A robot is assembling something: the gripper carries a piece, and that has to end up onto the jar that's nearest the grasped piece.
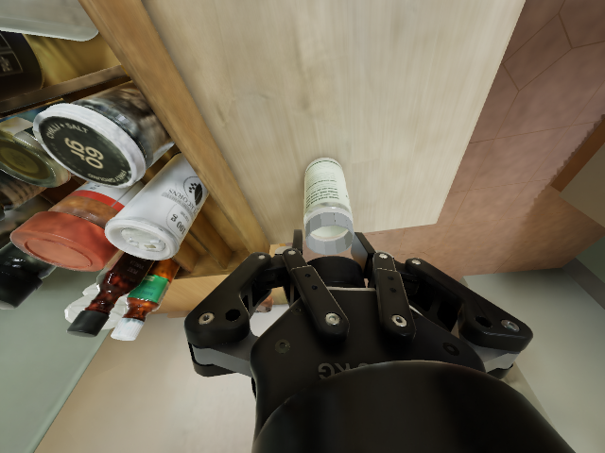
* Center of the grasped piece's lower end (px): [329, 273]
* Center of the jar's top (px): [330, 241]
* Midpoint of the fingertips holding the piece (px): [326, 240]
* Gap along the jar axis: 31 mm
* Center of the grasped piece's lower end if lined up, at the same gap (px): [333, 273]
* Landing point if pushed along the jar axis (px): [326, 241]
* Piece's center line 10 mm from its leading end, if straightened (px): [330, 285]
